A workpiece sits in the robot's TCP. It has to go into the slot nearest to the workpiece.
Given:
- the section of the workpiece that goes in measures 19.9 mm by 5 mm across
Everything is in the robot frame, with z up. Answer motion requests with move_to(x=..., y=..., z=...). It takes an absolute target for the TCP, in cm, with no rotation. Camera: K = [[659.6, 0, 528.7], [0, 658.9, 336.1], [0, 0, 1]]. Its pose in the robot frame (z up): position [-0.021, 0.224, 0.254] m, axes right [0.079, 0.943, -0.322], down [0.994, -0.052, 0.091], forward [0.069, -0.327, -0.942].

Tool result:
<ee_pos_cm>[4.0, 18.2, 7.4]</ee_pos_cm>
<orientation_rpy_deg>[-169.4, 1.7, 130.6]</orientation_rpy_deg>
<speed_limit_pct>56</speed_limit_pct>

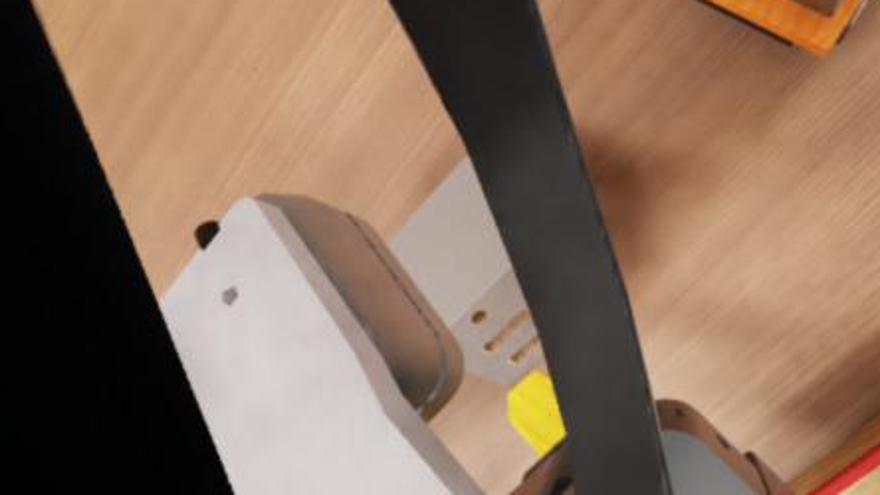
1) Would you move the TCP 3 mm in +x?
move_to(x=4.3, y=18.2, z=7.4)
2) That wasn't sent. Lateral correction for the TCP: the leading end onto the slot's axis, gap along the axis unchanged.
move_to(x=3.8, y=18.5, z=7.3)
